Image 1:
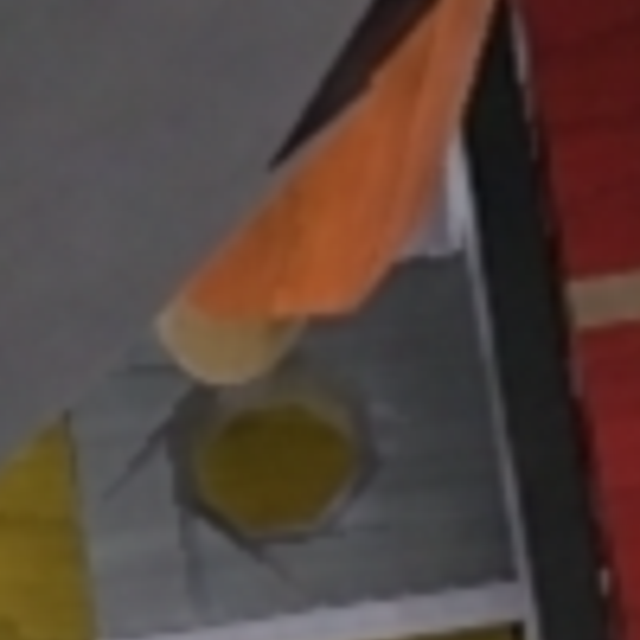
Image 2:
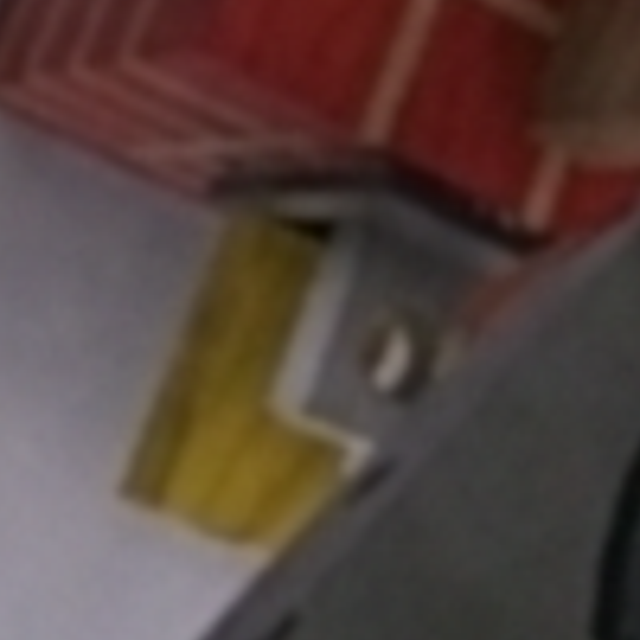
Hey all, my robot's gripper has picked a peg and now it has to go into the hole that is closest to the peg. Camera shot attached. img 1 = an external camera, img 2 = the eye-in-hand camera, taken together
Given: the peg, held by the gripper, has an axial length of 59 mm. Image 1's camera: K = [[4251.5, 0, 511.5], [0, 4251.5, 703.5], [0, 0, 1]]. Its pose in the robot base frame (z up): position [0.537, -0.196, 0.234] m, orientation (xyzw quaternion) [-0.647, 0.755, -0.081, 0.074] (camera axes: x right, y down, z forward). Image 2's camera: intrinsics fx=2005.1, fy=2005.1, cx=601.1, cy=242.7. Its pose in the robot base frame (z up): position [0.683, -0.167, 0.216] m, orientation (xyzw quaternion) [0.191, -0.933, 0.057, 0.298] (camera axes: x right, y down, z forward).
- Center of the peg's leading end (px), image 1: x=219, y=352
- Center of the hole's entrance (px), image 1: x=270, y=446
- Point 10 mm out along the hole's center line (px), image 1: x=256, y=381
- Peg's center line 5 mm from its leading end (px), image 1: x=230, y=298
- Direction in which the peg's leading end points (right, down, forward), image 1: [-0.16, 0.37, 0.91]
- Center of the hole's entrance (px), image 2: x=403, y=356
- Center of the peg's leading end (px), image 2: x=449, y=373
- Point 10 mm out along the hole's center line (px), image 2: x=458, y=362
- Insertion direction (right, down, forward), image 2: [-0.58, -0.01, 0.82]
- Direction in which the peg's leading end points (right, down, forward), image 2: [-0.52, 0.22, 0.83]
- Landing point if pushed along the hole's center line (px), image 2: x=388, y=365
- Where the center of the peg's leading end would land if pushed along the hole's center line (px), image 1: x=237, y=427
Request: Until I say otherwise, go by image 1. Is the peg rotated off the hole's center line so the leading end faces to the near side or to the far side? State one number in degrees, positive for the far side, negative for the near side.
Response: -7
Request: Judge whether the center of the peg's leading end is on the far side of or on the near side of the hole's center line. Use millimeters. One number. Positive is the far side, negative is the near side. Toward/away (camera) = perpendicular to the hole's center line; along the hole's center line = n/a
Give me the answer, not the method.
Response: 1
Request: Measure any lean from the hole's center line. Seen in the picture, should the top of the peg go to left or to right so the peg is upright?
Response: left
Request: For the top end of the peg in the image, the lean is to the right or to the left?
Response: right
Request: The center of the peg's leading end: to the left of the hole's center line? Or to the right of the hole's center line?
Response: Left
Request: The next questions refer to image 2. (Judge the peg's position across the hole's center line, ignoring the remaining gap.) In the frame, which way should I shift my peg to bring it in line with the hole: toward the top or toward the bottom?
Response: top
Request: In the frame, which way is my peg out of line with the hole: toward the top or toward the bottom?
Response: bottom
